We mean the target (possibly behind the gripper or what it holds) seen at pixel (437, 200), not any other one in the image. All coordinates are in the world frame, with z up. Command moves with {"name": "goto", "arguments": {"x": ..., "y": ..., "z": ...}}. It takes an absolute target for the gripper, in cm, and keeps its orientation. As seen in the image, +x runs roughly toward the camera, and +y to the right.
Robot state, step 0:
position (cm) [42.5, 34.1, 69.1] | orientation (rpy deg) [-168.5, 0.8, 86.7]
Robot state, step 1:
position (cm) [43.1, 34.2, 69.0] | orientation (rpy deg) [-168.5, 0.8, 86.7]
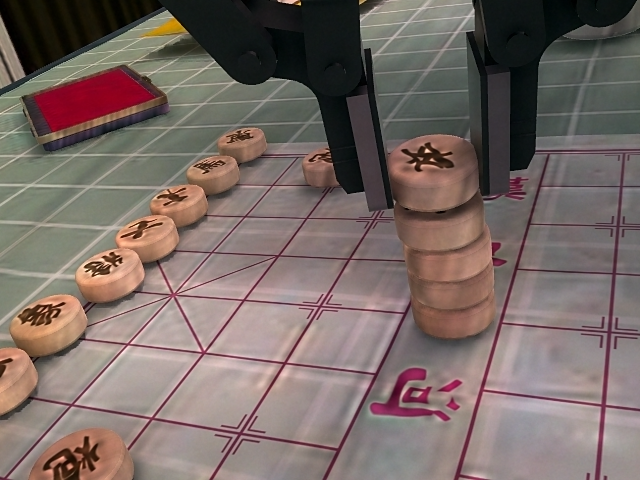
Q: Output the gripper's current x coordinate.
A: 43.1 cm

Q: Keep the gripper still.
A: {"name": "goto", "arguments": {"x": 43.1, "y": 34.2, "z": 69.0}}

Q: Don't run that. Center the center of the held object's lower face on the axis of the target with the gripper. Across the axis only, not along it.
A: {"name": "goto", "arguments": {"x": 43.1, "y": 34.2, "z": 69.0}}

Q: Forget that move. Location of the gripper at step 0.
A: [42.5, 34.1, 69.1]
